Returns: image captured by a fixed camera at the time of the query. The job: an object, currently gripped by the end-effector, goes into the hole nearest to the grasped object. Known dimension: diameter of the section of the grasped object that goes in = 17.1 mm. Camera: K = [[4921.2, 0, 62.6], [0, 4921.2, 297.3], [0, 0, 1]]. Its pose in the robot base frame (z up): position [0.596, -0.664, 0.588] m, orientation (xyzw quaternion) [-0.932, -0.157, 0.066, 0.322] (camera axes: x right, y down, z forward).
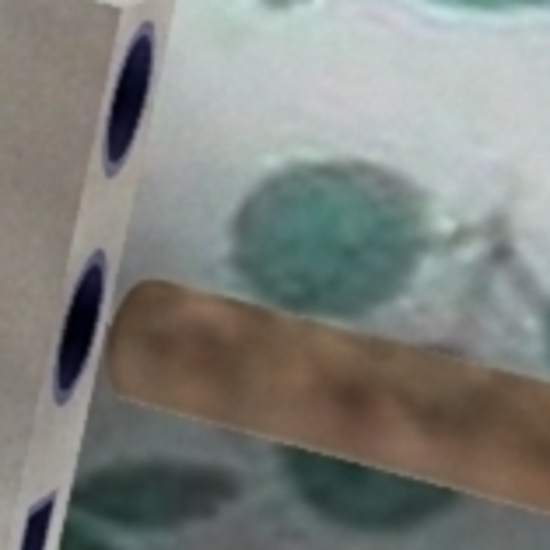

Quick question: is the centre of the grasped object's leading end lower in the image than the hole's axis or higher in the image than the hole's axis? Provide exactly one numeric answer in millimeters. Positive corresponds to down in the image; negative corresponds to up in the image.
-0.6
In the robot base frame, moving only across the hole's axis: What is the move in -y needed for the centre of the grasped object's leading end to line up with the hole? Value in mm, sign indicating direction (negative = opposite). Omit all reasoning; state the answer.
-0.9
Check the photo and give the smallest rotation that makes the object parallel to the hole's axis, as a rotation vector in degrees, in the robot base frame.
[0, 0, 0]
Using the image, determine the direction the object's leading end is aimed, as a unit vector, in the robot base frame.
[-1.00, 0.00, 0.00]
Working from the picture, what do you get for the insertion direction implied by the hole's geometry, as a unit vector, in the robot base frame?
[-1.00, 0.00, 0.00]
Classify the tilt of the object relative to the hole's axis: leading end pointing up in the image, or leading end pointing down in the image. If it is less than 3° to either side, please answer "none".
none
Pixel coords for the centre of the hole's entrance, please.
(80, 327)
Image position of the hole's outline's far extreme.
(94, 331)
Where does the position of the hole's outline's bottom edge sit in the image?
(63, 391)
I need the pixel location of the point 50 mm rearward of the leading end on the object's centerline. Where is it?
(464, 425)
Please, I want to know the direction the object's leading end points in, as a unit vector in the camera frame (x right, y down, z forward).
[-0.94, -0.25, 0.22]
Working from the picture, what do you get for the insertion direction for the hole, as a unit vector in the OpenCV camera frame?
[-0.94, -0.25, 0.22]
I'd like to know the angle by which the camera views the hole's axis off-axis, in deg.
77°
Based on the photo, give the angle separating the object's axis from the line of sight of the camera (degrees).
78°
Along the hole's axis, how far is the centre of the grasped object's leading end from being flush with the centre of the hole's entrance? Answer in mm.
4.9 mm
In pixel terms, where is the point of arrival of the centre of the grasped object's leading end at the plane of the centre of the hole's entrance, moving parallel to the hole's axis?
(77, 322)
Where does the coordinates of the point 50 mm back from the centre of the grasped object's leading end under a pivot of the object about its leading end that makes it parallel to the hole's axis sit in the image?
(464, 425)
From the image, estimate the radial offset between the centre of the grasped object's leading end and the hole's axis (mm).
2.3 mm
